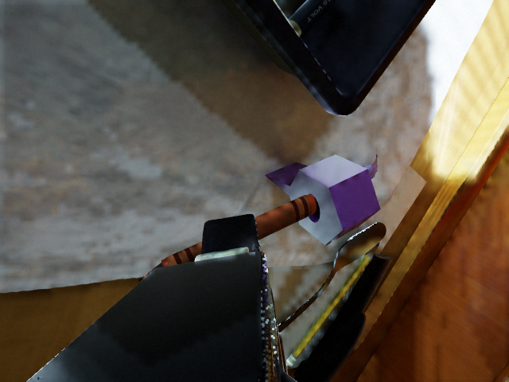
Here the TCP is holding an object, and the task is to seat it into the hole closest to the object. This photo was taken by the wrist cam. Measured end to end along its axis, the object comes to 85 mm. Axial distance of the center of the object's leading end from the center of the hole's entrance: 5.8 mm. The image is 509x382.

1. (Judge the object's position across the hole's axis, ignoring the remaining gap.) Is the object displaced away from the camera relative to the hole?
No
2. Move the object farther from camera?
Yes
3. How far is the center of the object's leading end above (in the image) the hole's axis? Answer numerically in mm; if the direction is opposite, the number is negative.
2.5
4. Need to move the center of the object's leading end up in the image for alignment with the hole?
no
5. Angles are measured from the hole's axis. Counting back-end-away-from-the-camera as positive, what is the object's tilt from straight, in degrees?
6.8 degrees
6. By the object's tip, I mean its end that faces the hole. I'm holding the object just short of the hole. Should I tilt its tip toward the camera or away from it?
Away from the camera.
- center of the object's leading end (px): (312, 203)
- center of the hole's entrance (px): (312, 208)
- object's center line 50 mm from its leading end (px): (218, 246)
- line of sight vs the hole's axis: 57.8°
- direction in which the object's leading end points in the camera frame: [0.89, -0.37, 0.28]
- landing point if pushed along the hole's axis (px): (321, 198)
